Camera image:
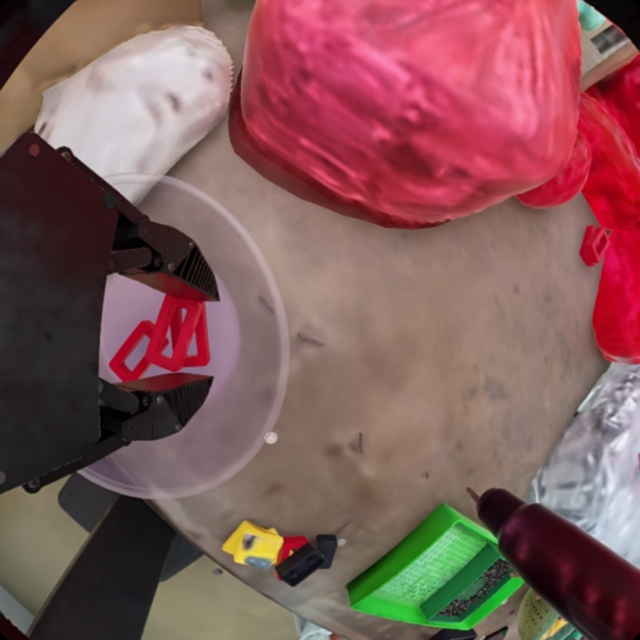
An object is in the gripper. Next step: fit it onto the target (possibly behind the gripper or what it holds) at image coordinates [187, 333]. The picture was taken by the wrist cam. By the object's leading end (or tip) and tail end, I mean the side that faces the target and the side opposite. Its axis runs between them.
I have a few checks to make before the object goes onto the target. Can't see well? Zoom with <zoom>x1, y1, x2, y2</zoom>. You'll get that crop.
<zoom>110, 270, 230, 390</zoom>
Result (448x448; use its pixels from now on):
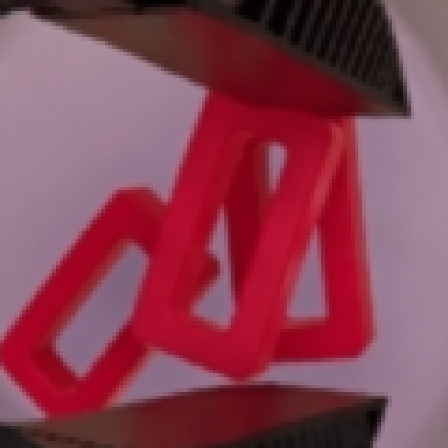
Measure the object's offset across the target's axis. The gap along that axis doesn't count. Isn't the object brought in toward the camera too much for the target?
No
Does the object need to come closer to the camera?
Yes.
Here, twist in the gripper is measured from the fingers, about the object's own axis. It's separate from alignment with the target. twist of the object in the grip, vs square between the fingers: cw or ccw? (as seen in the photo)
cw
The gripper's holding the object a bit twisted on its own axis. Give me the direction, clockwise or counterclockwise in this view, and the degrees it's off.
Clockwise, 15°
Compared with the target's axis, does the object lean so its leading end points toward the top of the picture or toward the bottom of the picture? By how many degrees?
8° down
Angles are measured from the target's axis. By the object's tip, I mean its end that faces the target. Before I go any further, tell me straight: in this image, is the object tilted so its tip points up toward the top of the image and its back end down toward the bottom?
No
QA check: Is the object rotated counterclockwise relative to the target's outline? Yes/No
No
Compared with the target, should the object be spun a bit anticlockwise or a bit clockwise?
anticlockwise
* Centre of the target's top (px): [287, 235]
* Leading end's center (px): [245, 233]
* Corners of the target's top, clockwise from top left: [212, 109], [342, 97], [367, 360], [239, 368]
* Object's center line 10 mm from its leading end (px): [228, 231]
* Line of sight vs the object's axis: 17°
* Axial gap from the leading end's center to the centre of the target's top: 3.6 mm
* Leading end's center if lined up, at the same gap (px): [282, 237]
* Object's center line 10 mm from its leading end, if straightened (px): [227, 239]
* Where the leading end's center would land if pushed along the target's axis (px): [251, 231]
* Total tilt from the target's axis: 8°
